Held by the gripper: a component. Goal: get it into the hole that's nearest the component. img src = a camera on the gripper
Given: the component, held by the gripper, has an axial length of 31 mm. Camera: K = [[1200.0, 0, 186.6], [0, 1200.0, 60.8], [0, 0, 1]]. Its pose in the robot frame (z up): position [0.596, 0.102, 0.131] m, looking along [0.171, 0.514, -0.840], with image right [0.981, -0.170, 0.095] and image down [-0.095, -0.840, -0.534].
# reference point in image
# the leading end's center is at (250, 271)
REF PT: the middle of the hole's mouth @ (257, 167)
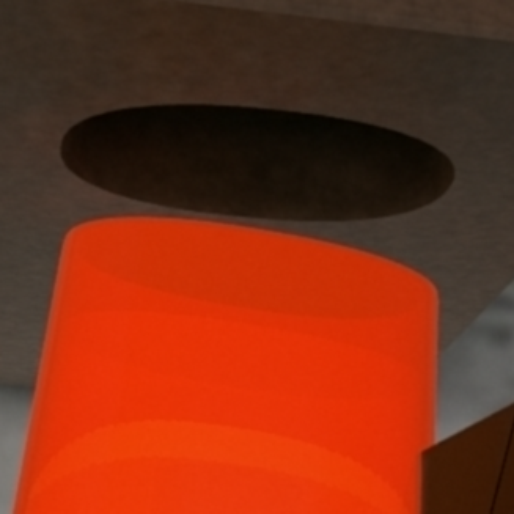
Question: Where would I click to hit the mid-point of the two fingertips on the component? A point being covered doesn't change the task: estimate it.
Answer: (239, 408)

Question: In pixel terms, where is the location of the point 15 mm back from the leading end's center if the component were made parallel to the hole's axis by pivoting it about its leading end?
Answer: (245, 494)

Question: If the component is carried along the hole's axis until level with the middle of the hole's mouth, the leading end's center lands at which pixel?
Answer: (251, 187)

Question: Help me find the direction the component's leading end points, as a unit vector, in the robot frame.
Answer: [0.29, 0.96, 0.01]

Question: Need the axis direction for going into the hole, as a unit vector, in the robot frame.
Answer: [0.22, 0.98, 0.00]

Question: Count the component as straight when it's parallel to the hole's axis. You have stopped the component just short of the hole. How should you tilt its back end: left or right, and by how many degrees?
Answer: Right, 5°

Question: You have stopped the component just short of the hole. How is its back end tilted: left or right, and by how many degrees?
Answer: Left, 5°

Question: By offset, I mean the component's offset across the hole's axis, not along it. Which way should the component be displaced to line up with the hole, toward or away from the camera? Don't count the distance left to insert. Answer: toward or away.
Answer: toward

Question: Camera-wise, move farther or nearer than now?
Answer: Nearer

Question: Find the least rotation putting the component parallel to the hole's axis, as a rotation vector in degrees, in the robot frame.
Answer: [0, 0, 5]
